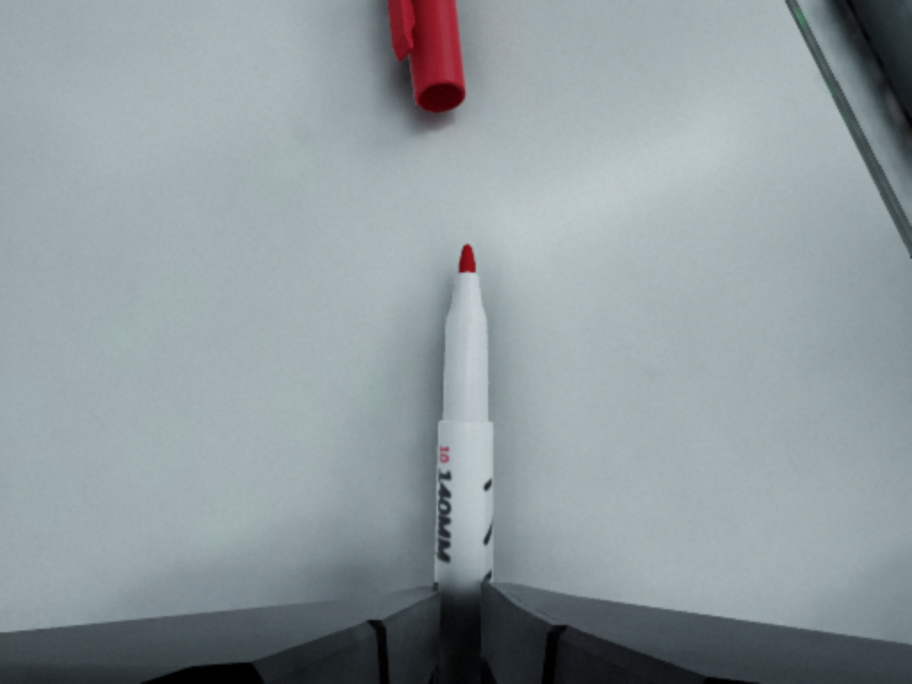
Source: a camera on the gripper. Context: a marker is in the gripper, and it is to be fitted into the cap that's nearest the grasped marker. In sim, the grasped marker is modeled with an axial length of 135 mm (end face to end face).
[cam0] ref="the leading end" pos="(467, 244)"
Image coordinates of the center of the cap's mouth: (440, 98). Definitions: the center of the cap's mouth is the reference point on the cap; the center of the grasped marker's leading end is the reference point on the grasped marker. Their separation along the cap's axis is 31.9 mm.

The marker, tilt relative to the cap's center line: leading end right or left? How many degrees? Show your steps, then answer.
Leading end at (467, 244)
50 mm back along its center line: (465, 505)
If it were straight, that would be at (498, 490)
The difference has a component of 33.7 px left
At about 5.23 px/mm, that's 33.7 / 5.23 = 6.4 mm
Its rear end leans asin(6.4 / 50) = 7° that way, so its leading end points right
Answer: 7 degrees right
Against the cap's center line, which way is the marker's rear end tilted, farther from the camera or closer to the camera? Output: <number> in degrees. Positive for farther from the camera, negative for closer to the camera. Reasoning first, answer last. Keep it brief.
If it were straight, the marker would be seen about 76° from end-on
It's seen about 66° from end-on
Its rear end leans 76 - 66 = 10° closer to the camera, so its leading end points farther from the camera
Answer: -10
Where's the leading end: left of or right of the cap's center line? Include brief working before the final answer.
Leading end at (467, 244), cap at (440, 98)
Gap along the axis ≈ 31.9 mm
Pushed straight in, it lands at (447, 88)
Its miss has a component of 8.0 px right
Scale that way ≈ 4.85 px/mm
Offset = 8.0 / 4.85 = 1.6 mm
Answer: right
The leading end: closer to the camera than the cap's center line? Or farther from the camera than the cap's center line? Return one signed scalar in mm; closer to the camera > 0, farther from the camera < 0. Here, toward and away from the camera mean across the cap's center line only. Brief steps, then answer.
Leading end at (467, 244), cap at (440, 98)
Gap along the axis ≈ 31.9 mm
Pushed straight in, it lands at (447, 88)
Its miss has a component of 8.1 px closer to the camera
Scale that way ≈ 2.99 px/mm
Offset = 8.1 / 2.99 = 2.7 mm
Answer: +2.7
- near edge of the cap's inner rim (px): (438, 83)
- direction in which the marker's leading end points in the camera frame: [0.01, -0.98, 0.18]
